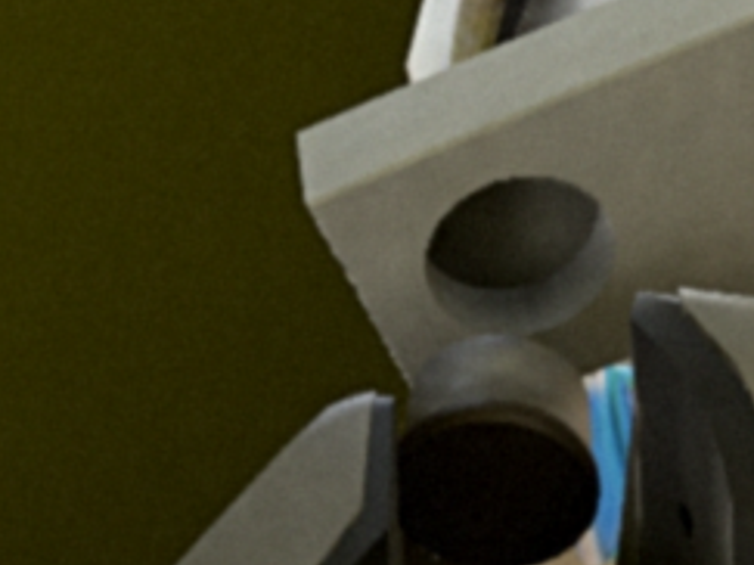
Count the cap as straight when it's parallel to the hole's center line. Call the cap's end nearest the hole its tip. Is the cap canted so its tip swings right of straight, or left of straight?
Right
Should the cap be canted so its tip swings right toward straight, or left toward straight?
Left
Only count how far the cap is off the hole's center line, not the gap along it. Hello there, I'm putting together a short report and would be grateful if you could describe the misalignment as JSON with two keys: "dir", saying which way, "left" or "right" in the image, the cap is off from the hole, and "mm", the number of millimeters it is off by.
{"dir": "left", "mm": 5.0}
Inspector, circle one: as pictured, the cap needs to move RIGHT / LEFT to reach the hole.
Right
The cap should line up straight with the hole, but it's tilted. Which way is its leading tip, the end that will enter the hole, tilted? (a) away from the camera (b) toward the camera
a
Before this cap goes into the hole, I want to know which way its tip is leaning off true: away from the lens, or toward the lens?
Away from the lens
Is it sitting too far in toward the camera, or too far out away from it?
Too far out away from it
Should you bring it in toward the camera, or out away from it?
In toward the camera
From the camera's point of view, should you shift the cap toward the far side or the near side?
The near side
